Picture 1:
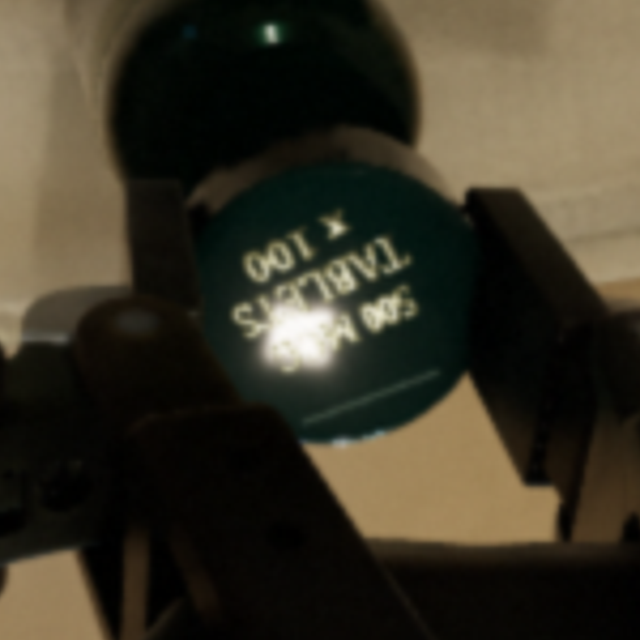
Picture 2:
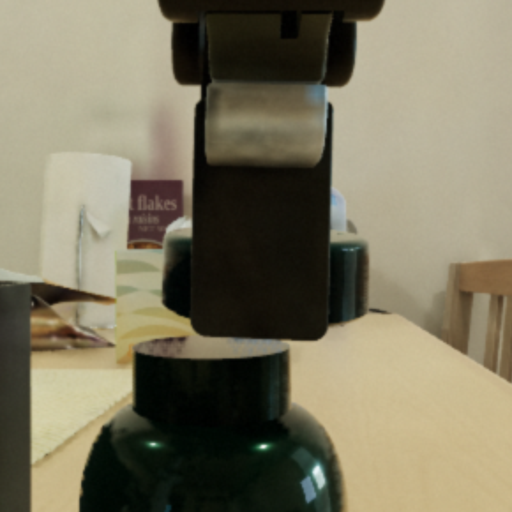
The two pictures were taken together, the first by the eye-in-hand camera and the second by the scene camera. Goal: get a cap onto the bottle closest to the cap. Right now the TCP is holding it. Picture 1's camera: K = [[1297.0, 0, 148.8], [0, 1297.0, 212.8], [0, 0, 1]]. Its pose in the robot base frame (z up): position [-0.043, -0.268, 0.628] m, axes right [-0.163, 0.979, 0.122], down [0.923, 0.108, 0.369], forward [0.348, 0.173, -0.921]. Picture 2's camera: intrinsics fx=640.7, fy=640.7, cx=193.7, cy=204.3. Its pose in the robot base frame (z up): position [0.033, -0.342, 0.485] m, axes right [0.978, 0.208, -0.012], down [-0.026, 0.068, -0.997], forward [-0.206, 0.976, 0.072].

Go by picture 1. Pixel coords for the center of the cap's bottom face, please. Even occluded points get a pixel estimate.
(318, 264)
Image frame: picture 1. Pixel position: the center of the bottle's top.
(301, 171)
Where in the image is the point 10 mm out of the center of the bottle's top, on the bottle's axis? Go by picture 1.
(319, 198)
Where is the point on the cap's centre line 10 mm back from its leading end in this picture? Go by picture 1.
(328, 299)
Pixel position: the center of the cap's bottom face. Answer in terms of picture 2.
(263, 305)
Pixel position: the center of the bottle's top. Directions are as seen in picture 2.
(210, 345)
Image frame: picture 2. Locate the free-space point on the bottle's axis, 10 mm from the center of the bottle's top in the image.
(210, 293)
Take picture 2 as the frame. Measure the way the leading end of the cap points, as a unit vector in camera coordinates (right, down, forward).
[-0.02, 1.00, 0.05]
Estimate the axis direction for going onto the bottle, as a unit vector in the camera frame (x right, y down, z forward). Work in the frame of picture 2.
[0.01, 1.00, -0.07]
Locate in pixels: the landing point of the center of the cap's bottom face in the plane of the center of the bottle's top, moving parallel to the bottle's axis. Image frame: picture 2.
(264, 344)
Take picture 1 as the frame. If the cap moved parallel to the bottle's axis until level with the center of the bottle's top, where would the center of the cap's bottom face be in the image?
(305, 242)
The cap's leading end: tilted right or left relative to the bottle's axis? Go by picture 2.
Left
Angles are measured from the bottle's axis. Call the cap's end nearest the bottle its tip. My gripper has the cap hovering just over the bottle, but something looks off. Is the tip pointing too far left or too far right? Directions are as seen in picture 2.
Too far left.
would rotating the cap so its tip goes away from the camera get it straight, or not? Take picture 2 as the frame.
no
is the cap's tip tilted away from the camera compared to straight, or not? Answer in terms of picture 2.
yes
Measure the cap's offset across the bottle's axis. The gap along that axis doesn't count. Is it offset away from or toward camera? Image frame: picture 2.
Away
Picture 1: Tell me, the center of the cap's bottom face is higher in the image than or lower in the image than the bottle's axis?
Lower
